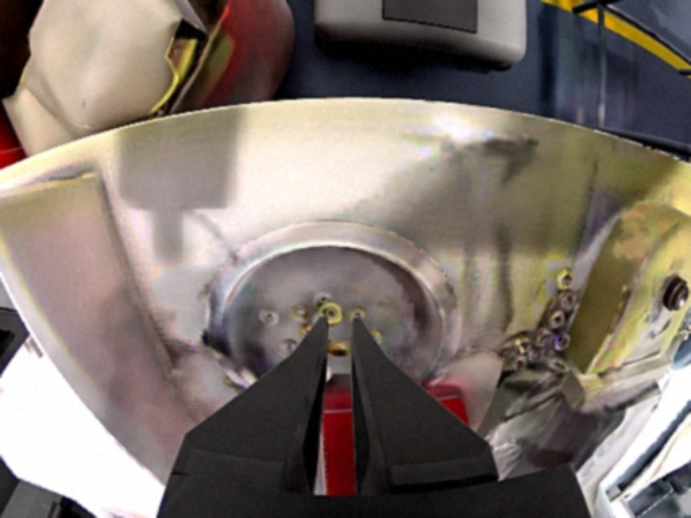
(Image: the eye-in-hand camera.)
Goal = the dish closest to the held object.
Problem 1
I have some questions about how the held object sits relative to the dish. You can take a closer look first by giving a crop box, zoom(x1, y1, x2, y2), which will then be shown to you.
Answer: zoom(170, 90, 580, 500)
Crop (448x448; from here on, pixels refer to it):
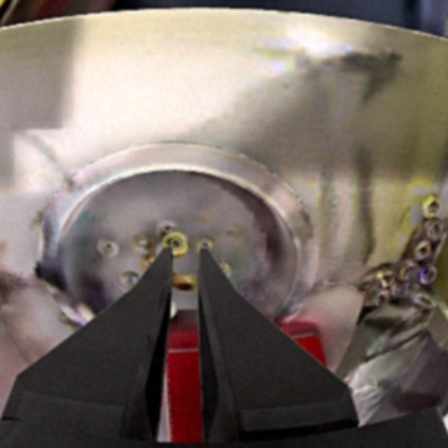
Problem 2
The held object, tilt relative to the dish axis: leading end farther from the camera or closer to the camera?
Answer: Closer
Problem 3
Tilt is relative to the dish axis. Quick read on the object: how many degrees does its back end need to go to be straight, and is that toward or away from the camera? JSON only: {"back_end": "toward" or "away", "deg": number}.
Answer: {"back_end": "toward", "deg": 29}
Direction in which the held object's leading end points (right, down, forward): [0.02, -0.81, 0.59]
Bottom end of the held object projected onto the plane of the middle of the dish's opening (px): (185, 273)
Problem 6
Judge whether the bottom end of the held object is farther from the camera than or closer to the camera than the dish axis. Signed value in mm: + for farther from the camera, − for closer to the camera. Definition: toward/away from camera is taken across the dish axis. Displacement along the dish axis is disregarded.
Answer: -5.0
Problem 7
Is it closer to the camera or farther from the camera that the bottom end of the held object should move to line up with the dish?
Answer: Farther
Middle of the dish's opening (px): (176, 282)
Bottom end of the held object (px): (185, 278)
